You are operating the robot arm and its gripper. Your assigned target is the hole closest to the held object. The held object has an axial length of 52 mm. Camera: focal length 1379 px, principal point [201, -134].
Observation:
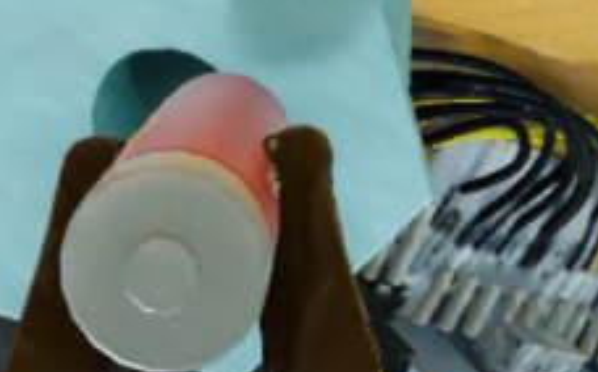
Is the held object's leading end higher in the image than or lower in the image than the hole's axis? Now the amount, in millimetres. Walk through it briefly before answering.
Leading end at [224, 139], hole at [164, 121]
Gap along the axis ≈ 5.5 mm
Pushed straight in, it lands at [227, 126]
Its miss has a component of 4.3 px toward the bottom of the picture
Scale that way ≈ 9.14 px/mm
Offset = 4.3 / 9.14 = 0.5 mm
Answer: Lower, 0.5 mm

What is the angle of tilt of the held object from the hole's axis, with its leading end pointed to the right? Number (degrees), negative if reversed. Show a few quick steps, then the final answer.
Leading end at [224, 139]
50 mm back along its center line: [163, 269]
If it were straight, that would be at [178, 330]
The difference has a component of 15.3 px to the left
At about 14.71 px/mm, that's 15.3 / 14.71 = 1.0 mm
Its rear end leans asin(1.0 / 50) = 1° that way, so its leading end points to the right
Answer: 1

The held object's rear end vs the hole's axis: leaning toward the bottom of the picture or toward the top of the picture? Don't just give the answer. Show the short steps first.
Leading end at [224, 139]
50 mm back along its center line: [163, 269]
If it were straight, that would be at [178, 330]
The difference has a component of 59.7 px toward the top of the picture
At about 14.45 px/mm, that's 59.7 / 14.45 = 4.1 mm
Its rear end leans asin(4.1 / 50) = 5° that way, so its leading end points toward the bottom of the picture
Answer: Up

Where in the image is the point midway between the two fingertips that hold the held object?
[203, 151]

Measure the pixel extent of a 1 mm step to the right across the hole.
9.2
